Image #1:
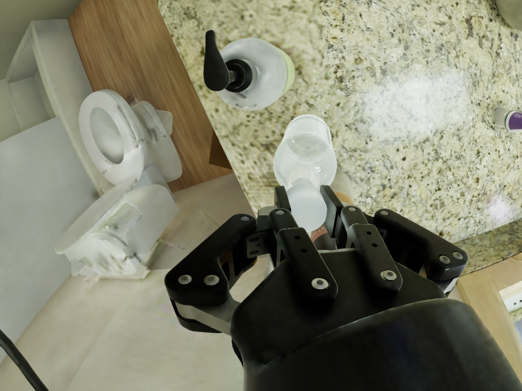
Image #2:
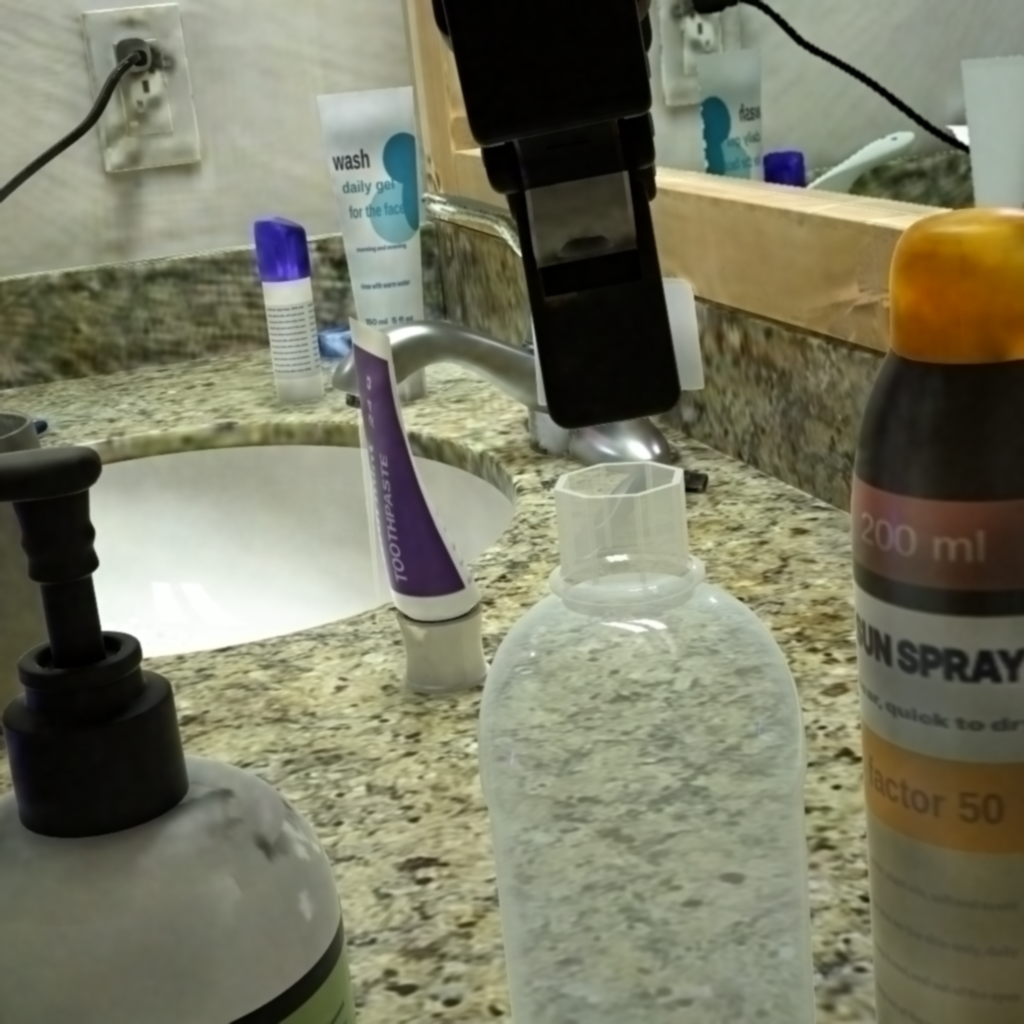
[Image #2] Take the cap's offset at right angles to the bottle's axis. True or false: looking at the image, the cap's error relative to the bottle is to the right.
True
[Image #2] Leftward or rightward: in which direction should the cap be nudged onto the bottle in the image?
Leftward
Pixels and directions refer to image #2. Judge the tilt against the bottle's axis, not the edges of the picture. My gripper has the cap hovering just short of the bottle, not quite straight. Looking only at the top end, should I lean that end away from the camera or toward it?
Toward the camera.
